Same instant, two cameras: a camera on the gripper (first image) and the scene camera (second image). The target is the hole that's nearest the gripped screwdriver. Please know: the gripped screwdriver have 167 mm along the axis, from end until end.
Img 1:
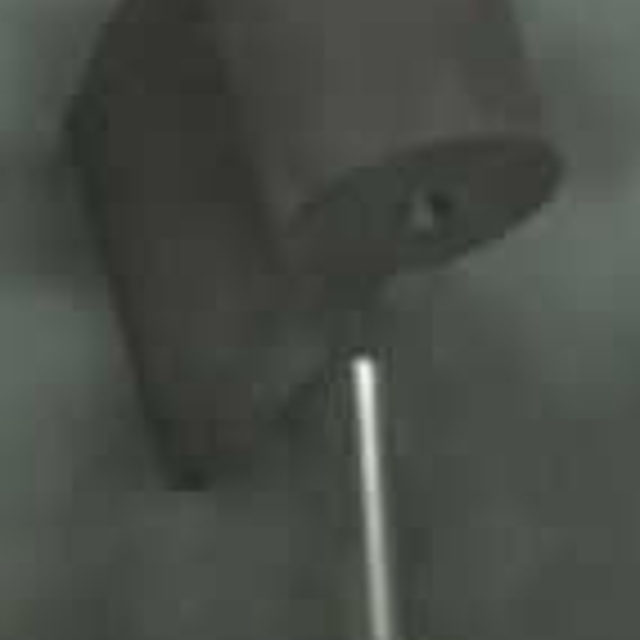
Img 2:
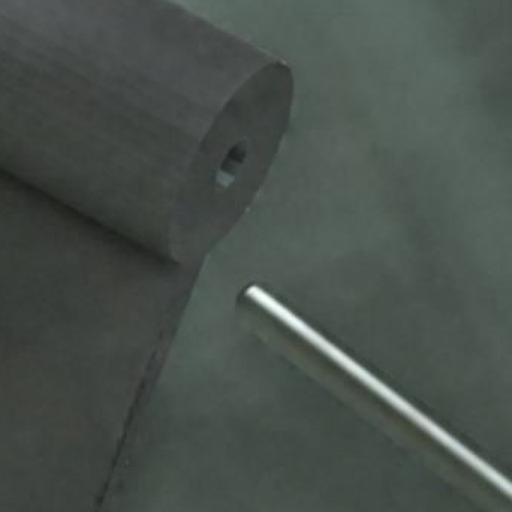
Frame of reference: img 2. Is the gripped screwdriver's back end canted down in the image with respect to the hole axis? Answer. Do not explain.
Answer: Yes

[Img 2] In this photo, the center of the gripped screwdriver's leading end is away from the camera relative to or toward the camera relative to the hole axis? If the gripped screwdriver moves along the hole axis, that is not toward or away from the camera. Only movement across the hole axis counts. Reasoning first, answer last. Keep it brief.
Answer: Img 2: leading end at (245, 296), hole at (232, 164)
Img 1: leading end at (360, 362), hole at (422, 211)
Let g be the gap along the axis, d the offset away from img 2's camera, and s the offset downward in img 2
s ≈ 10.7 mm
In img 2 it looks 7.2 mm out along the axis: 0.95 g + 0.32 d = 7.2
In img 1 it looks -7.9 mm across the axis (right is positive): 0.56 d - 0.83 s = -7.9
Solving: g = 7.0 mm, d = 1.8 mm
Answer: Away

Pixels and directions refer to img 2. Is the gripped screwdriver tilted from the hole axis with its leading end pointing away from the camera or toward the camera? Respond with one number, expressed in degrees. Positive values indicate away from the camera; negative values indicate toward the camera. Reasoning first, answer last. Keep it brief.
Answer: If it were straight, the gripped screwdriver would be seen about 72° from end-on
It's seen about 63° from end-on
Its back end leans 72 - 63 = 9° toward the camera, so its leading end points away from the camera
Answer: 9
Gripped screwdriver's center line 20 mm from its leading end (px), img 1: (380, 613)
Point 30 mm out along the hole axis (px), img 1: (543, 588)
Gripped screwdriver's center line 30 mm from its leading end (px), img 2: (471, 468)
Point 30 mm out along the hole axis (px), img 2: (495, 307)
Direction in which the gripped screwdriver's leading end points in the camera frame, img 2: [-0.74, -0.56, 0.37]
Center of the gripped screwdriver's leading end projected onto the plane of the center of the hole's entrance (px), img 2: (184, 262)
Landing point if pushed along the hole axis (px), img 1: (334, 278)

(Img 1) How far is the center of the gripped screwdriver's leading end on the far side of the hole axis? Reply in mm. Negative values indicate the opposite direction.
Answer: 7.5

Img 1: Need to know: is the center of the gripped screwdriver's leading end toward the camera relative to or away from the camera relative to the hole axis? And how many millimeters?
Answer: Away, 7.5 mm
